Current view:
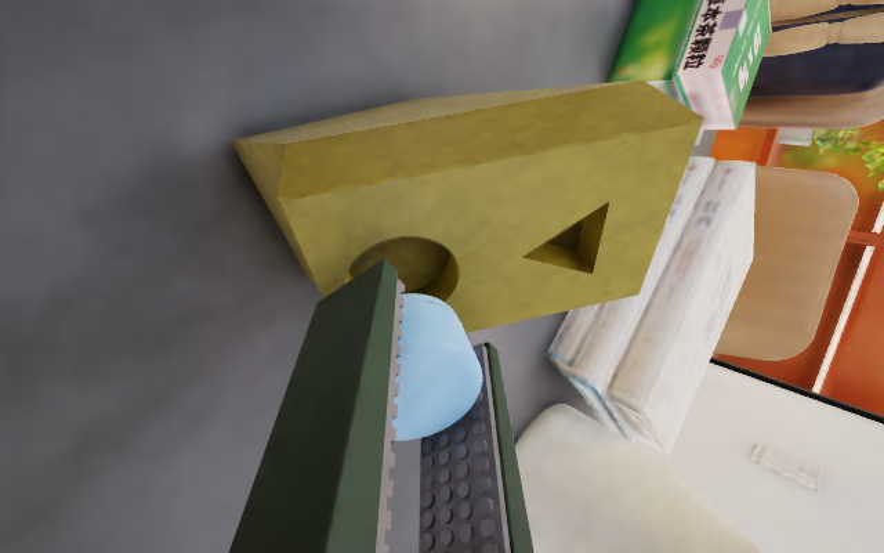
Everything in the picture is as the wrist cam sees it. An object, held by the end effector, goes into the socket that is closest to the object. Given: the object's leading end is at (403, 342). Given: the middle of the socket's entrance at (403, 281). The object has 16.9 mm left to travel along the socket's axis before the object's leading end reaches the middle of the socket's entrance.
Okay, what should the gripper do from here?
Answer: Swing the object's tail end 5° left and 11° to the far side, pivoting on its leading end. Shift the object 2.9 mm right and 5.4 mm to the near side. Then guide it straight in.
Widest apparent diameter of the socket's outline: 114 px
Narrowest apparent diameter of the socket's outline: 82 px
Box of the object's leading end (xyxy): [342, 292, 460, 386]
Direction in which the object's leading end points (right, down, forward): [-0.27, -0.52, 0.81]
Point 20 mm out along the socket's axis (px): (414, 337)
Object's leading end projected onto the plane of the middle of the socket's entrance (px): (396, 296)
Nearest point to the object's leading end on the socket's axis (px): (412, 327)
